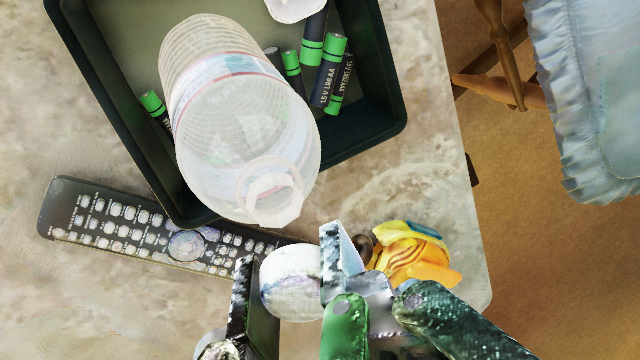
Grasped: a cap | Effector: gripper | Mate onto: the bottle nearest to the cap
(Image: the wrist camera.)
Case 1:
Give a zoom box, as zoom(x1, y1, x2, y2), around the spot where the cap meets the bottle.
zoom(180, 160, 380, 360)
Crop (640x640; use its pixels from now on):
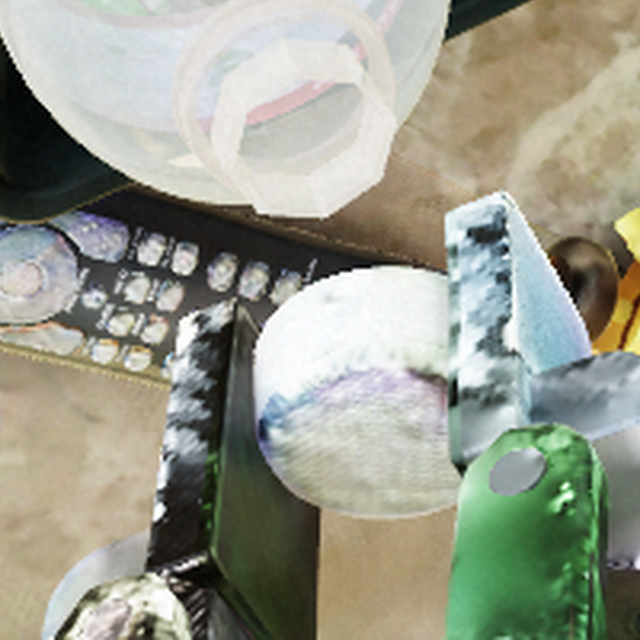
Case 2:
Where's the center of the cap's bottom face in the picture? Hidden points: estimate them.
(385, 360)
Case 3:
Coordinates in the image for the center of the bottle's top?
(310, 144)
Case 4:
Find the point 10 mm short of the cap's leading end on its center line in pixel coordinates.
(389, 434)
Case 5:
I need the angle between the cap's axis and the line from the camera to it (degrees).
47
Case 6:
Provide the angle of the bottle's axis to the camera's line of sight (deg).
34
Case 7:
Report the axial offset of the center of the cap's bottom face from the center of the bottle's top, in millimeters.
39.3
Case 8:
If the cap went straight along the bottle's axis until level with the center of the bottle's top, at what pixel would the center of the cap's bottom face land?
(296, 166)
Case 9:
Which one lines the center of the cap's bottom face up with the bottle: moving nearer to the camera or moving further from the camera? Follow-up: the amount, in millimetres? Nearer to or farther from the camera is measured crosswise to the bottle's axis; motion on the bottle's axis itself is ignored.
1.9 mm nearer
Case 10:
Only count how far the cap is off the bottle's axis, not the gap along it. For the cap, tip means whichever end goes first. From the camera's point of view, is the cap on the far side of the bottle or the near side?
The far side
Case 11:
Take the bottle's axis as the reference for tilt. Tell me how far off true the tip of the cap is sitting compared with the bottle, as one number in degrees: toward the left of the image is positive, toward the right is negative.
-16°
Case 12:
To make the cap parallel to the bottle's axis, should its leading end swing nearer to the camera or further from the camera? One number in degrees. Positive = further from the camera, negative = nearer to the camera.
4
